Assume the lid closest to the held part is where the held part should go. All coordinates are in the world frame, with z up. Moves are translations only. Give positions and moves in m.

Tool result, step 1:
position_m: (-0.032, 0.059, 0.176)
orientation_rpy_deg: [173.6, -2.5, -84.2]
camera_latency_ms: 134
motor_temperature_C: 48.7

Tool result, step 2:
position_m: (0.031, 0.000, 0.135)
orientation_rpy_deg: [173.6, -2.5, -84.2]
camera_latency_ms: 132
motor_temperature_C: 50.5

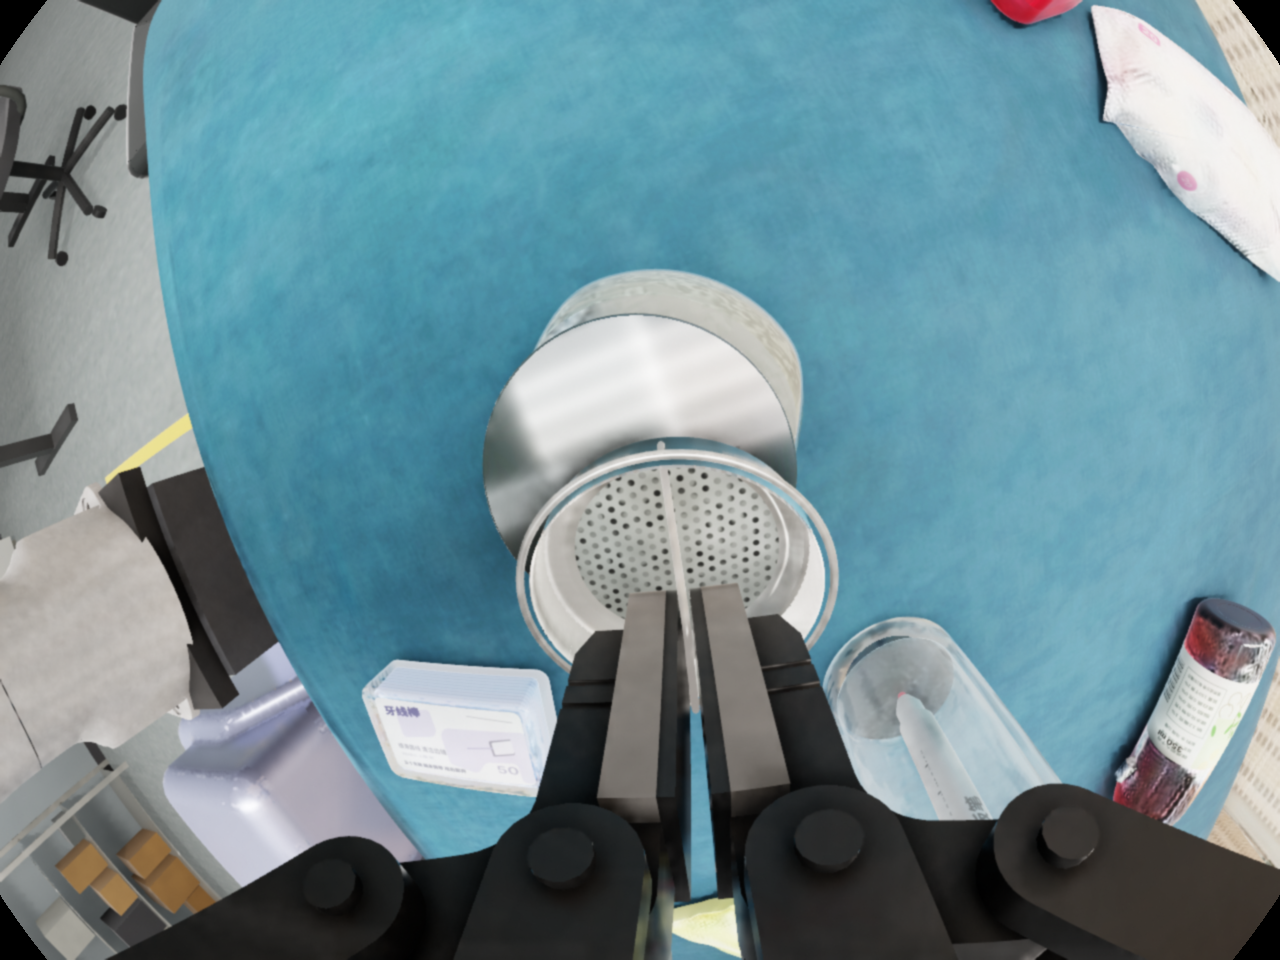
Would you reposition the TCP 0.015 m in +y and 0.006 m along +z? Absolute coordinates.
(0.031, 0.015, 0.141)

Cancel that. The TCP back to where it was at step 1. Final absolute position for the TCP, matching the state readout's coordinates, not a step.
(-0.032, 0.059, 0.176)
